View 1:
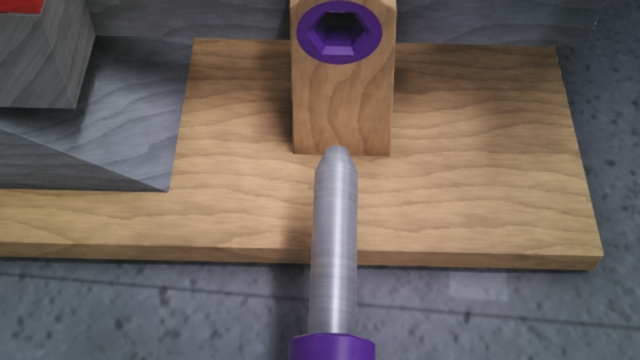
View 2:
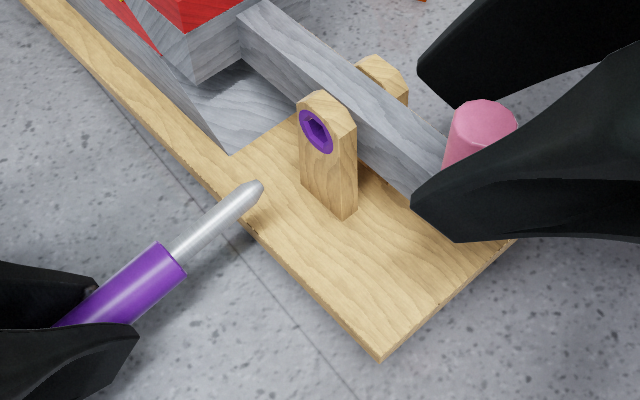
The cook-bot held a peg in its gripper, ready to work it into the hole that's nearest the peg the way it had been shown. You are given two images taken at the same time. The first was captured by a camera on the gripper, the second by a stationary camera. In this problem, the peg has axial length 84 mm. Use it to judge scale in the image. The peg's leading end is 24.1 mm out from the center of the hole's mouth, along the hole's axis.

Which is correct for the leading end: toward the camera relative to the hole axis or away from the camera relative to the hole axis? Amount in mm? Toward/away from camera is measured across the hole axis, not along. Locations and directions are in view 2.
away, 6 mm
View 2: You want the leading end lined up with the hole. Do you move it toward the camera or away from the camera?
toward
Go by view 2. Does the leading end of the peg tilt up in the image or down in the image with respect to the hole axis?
up
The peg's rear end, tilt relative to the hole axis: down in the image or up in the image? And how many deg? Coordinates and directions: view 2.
down, 4.6 degrees
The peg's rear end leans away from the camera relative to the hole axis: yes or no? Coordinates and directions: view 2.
yes
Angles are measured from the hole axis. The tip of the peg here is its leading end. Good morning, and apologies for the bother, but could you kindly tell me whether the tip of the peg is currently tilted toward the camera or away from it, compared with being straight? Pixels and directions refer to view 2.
Toward
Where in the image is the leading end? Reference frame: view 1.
[337, 149]
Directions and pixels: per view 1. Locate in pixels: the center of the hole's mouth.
[339, 33]
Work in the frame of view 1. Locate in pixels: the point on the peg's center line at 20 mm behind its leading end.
[334, 250]
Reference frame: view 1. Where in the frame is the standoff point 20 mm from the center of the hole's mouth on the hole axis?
[338, 109]
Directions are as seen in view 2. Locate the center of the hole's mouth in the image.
[316, 131]
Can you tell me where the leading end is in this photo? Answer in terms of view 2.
[260, 183]
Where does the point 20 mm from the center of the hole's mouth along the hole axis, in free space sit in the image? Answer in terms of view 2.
[269, 164]
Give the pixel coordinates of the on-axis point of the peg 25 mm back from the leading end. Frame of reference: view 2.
[200, 234]
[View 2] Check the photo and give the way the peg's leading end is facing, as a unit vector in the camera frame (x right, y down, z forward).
[0.74, -0.64, 0.21]
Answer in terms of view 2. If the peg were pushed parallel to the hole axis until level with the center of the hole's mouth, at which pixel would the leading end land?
[316, 144]
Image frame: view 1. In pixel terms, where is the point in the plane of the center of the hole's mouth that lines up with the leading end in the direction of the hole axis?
[337, 56]
